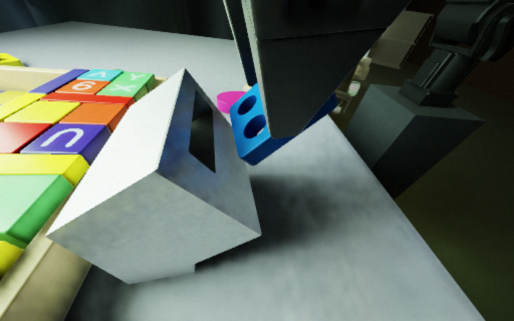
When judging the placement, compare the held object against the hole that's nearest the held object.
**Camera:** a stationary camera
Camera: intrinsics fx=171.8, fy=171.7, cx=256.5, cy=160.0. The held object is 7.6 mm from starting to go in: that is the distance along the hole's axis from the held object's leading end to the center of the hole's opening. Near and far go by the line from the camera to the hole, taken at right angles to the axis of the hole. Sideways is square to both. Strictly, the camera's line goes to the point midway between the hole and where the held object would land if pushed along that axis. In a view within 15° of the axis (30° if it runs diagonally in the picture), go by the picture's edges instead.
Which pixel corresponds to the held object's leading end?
(237, 134)
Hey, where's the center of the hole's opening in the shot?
(203, 124)
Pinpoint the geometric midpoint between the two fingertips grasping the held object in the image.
(270, 106)
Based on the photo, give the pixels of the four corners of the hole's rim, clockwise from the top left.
(195, 88), (212, 109), (215, 174), (188, 152)
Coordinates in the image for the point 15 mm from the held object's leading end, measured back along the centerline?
(260, 116)
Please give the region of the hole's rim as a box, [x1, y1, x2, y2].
[188, 88, 215, 174]
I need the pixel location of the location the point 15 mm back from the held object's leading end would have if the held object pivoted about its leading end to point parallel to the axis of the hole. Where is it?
(263, 120)
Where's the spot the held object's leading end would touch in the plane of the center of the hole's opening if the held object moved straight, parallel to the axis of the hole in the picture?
(225, 141)
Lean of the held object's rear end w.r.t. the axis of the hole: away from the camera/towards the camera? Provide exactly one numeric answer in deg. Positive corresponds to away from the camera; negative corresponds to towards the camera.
-5
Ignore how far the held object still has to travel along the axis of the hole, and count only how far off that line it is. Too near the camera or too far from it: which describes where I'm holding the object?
Too far from it.
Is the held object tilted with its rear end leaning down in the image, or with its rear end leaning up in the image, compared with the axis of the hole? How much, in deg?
up, 9°
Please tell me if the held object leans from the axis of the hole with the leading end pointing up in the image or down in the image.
down
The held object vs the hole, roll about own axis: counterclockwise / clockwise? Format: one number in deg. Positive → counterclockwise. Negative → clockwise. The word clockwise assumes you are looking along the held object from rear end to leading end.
+1
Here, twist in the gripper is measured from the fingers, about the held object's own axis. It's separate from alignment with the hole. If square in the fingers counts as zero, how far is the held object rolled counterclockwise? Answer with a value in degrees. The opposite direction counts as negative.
0
